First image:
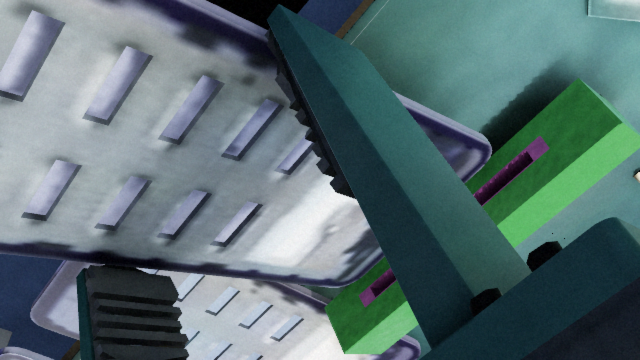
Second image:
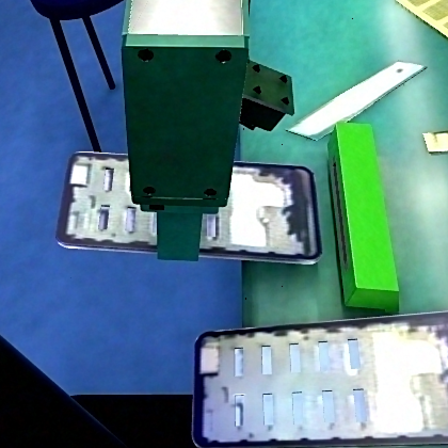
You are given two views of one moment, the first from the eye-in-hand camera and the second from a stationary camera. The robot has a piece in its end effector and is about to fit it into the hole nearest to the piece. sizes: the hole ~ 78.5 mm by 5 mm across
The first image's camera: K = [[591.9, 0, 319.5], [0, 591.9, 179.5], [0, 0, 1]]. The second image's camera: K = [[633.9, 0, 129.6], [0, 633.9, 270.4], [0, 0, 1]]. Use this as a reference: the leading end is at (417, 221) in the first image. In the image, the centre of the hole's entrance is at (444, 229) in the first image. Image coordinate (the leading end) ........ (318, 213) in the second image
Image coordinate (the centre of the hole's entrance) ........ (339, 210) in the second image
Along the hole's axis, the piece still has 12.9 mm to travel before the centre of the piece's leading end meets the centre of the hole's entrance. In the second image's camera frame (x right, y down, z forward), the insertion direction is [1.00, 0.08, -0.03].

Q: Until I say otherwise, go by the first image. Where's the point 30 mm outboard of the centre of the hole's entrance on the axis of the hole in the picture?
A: (393, 215)

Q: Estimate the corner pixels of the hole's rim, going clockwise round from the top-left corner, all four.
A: (369, 287), (524, 149), (533, 160), (375, 297)

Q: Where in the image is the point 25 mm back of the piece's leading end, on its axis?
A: (370, 210)

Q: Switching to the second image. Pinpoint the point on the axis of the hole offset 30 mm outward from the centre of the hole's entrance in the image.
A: (292, 206)

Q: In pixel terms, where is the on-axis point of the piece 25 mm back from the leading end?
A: (278, 210)

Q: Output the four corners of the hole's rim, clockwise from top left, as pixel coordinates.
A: (335, 161), (346, 260), (344, 264), (333, 166)

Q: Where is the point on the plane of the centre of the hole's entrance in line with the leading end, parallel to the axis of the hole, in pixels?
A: (338, 214)

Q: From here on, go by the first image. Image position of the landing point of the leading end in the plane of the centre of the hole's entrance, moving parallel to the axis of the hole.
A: (438, 227)

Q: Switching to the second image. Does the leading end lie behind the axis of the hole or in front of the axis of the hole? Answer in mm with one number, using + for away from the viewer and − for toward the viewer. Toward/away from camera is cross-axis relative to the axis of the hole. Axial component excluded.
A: 0.7

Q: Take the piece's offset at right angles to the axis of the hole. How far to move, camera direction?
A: 0.7 mm toward the camera.

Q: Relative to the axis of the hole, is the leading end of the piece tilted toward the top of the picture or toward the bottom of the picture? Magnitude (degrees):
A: 0°

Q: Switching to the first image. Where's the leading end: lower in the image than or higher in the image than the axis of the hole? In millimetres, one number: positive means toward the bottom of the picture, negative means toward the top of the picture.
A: -0.1
